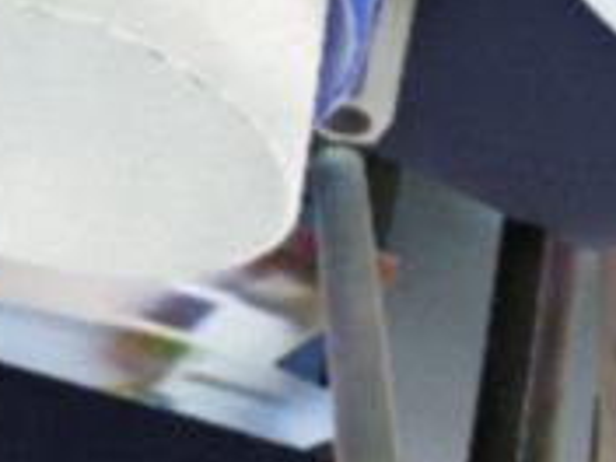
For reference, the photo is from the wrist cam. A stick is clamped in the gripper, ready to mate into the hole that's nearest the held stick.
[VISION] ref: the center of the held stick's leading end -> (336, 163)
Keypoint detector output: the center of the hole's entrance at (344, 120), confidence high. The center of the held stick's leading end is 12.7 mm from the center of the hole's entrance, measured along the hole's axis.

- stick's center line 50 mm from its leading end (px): (354, 328)
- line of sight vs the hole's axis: 58°
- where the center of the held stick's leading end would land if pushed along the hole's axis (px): (345, 122)
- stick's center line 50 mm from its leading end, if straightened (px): (298, 348)
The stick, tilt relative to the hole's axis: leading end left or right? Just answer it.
left
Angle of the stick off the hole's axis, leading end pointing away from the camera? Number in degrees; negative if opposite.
15
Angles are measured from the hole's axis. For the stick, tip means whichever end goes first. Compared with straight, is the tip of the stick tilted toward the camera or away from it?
The tip is tilted 15° away from the camera.
